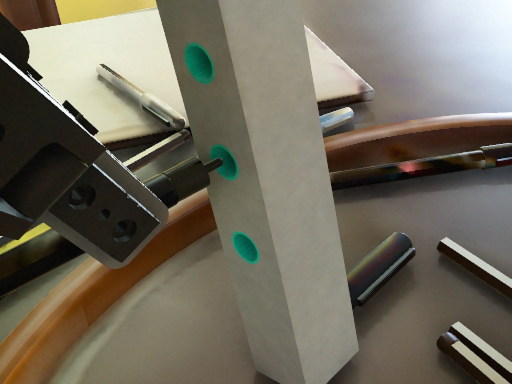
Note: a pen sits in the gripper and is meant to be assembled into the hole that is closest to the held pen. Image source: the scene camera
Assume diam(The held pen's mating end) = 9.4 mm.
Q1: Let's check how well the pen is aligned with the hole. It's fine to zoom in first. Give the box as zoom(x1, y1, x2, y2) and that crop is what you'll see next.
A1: zoom(150, 90, 280, 220)
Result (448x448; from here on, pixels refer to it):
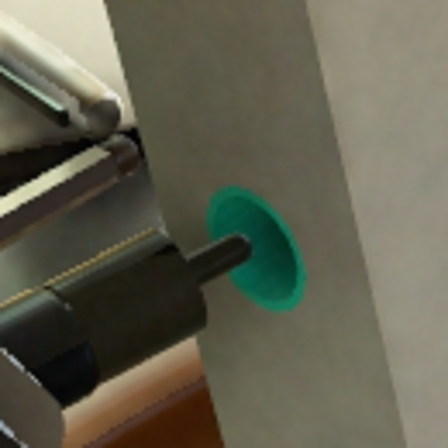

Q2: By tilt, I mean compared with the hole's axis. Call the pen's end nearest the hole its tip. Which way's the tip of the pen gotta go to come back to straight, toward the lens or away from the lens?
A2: Away

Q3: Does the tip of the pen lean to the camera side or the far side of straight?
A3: It leans to the camera side, by 13°.

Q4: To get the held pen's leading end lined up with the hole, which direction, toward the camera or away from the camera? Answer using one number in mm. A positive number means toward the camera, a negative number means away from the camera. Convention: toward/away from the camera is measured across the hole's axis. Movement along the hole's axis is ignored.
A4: -2.7
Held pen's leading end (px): (249, 242)
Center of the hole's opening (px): (255, 249)
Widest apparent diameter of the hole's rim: 118 px
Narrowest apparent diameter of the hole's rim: 65 px
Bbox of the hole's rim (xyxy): [214, 195, 297, 302]
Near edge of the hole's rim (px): (284, 232)
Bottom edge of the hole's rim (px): (287, 300)
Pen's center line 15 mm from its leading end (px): (98, 321)
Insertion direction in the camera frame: [0.68, -0.47, 0.56]
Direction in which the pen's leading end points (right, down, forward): [0.81, -0.45, 0.37]
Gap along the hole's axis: 1.9 mm
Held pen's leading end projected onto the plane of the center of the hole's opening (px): (265, 232)
